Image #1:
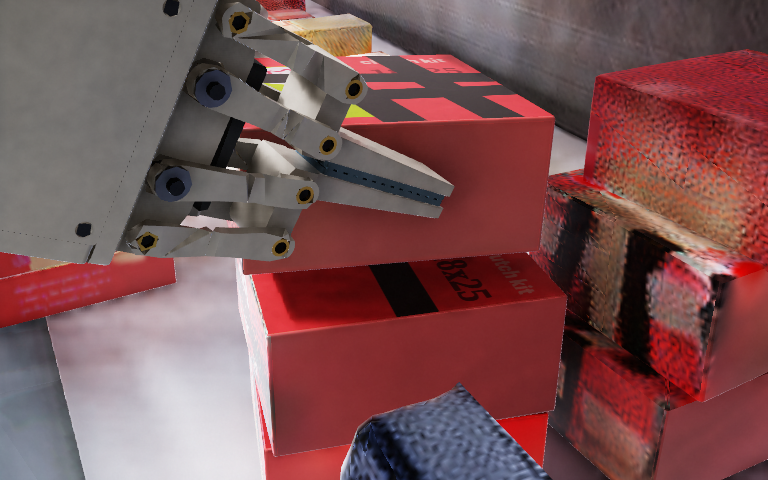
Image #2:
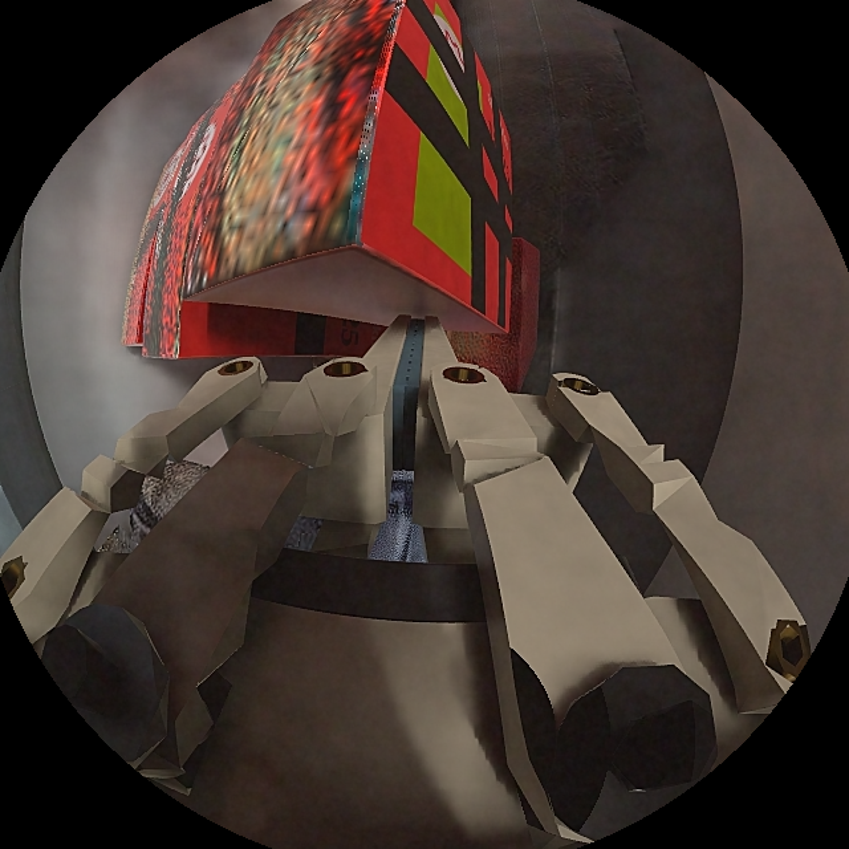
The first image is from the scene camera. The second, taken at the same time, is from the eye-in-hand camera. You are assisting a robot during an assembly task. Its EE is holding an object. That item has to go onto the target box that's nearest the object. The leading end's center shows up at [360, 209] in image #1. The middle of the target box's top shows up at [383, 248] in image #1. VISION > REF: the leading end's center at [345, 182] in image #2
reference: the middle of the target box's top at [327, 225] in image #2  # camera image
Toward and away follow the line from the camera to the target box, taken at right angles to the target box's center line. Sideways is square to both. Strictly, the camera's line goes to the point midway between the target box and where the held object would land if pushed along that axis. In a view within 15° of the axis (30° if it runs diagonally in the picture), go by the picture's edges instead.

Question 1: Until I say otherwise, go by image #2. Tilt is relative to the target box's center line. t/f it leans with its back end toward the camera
false
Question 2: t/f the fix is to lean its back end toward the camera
true
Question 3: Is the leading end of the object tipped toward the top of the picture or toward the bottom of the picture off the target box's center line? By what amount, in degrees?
0°
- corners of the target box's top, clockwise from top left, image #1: [230, 208], [467, 185], [569, 295], [265, 336]
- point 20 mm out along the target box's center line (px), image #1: [384, 205]
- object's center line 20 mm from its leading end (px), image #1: [362, 166]
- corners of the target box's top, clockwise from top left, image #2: [255, 63], [409, 177], [389, 358], [175, 361]
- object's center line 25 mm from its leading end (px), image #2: [400, 166]
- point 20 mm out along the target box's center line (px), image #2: [364, 216]
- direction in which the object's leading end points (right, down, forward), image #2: [-0.91, -0.14, 0.39]
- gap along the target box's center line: 0.0123 m
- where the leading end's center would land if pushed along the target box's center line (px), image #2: [323, 189]
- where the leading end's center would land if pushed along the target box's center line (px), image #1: [360, 234]
